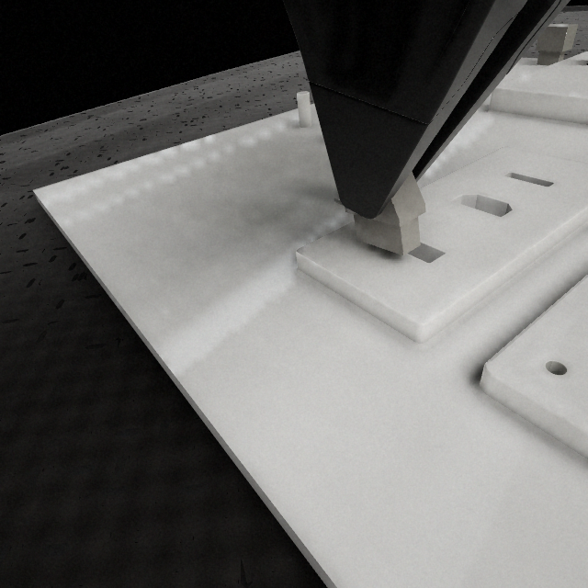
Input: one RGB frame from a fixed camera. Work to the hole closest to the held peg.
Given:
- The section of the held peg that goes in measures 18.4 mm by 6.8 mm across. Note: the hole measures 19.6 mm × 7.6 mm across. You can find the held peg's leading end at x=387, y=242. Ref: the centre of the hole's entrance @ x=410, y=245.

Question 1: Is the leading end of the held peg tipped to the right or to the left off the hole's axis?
right

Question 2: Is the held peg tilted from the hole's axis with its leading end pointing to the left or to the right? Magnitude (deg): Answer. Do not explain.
right, 8 deg

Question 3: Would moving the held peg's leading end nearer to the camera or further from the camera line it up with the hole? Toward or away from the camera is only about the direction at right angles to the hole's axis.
further

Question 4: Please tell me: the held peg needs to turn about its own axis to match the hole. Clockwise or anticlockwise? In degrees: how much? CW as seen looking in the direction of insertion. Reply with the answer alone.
anticlockwise, 2 deg

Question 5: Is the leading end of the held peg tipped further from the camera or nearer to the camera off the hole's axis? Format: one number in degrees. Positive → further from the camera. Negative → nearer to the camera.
-3

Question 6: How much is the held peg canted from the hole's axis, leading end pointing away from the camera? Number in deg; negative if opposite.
-3

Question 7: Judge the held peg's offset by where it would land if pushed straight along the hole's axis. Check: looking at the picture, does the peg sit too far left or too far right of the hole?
Too far left

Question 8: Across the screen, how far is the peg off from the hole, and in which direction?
6.5 mm to the left

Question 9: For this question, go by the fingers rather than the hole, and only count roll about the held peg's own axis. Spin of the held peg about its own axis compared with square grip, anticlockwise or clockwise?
clockwise

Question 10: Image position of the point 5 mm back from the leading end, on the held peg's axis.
x=385, y=226

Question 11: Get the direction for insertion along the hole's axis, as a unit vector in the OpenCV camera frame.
[0.10, 0.79, 0.60]

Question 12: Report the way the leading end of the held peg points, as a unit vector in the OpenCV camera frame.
[0.23, 0.82, 0.52]

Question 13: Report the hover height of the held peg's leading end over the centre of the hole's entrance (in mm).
4.1 mm

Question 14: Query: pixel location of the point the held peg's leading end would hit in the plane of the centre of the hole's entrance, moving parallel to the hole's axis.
x=387, y=254

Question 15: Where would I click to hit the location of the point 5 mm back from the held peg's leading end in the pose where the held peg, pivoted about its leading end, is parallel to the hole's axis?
x=388, y=226

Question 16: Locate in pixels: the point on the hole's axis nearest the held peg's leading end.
x=411, y=233
